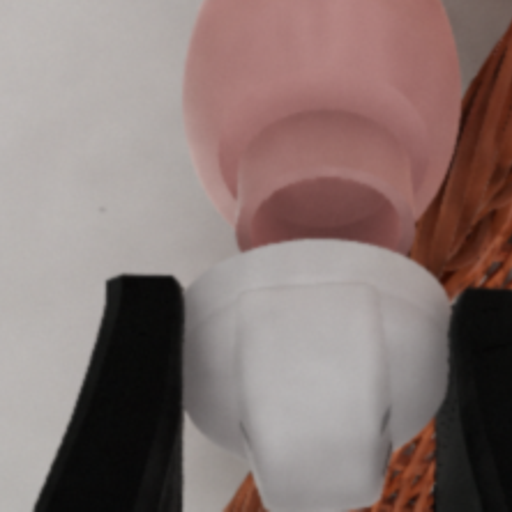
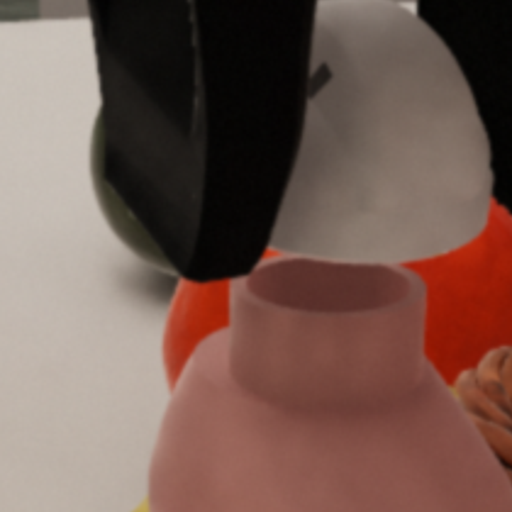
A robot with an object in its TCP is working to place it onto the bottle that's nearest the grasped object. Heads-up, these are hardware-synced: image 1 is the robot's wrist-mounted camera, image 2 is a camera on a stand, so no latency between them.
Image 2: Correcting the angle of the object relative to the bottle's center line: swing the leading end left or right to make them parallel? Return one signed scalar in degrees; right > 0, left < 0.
5
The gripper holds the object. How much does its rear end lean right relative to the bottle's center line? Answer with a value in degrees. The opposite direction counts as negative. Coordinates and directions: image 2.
5
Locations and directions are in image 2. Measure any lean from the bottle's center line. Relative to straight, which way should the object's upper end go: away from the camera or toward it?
Its upper end should go away from the camera.
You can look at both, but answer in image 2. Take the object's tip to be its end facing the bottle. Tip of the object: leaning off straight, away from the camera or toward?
Away
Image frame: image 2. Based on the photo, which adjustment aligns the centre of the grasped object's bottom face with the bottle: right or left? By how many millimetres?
0.6 mm left
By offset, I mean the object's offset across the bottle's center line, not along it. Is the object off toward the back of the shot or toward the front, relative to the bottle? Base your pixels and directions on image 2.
Toward the front
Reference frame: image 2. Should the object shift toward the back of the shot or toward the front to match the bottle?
Toward the back
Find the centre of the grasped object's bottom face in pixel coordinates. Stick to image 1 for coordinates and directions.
(312, 319)
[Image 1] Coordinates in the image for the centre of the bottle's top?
(325, 232)
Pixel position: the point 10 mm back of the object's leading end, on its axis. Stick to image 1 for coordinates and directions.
(315, 404)
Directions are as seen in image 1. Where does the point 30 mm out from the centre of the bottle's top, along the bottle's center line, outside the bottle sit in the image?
(330, 473)
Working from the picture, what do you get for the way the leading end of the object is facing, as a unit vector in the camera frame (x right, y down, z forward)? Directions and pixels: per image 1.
[-0.07, -0.70, 0.71]
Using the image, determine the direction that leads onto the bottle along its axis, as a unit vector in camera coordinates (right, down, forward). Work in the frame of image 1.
[-0.05, -0.62, 0.78]
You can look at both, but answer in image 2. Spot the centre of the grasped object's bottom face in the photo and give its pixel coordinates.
(336, 206)
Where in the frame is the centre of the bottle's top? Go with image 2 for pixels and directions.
(327, 283)
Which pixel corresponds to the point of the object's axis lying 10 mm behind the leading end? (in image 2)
(348, 105)
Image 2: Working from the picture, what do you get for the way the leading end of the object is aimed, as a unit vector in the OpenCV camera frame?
[-0.08, 0.90, 0.43]
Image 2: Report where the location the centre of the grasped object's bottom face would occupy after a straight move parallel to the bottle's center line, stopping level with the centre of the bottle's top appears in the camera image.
(333, 296)
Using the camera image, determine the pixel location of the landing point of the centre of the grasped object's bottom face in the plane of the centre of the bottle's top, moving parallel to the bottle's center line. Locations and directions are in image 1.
(312, 255)
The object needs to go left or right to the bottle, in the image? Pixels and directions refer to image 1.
Right
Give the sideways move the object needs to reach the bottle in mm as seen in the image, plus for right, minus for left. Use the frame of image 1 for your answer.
+1.5 mm
